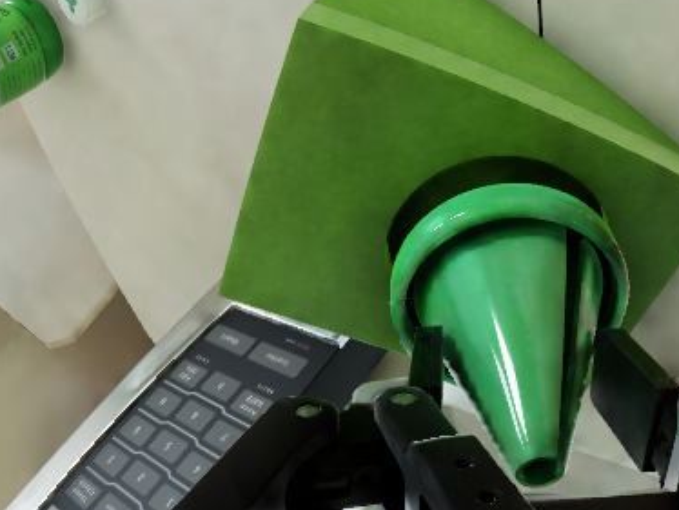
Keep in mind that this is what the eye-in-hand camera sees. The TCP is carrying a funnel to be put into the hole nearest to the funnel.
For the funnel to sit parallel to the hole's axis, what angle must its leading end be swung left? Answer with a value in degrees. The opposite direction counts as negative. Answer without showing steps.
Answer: -1
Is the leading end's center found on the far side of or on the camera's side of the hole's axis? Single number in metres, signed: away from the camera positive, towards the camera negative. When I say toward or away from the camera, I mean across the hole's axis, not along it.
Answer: +0.0031
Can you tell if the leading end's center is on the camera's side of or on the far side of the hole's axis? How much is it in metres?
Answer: far side, 0.0031 m
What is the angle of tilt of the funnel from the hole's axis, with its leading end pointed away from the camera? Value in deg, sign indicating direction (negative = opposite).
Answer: +1
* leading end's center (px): (508, 287)
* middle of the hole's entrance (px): (499, 259)
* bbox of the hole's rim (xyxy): [385, 155, 611, 345]
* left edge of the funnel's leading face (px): (393, 306)
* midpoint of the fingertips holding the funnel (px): (517, 357)
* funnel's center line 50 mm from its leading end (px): (530, 410)
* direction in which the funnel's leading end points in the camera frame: [0.02, -0.59, 0.80]
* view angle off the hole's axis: 35°
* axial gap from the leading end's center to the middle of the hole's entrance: 0.0106 m
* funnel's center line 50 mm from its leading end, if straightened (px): (526, 412)
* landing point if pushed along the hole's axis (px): (504, 267)
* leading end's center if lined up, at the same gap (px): (502, 279)
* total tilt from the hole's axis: 1°
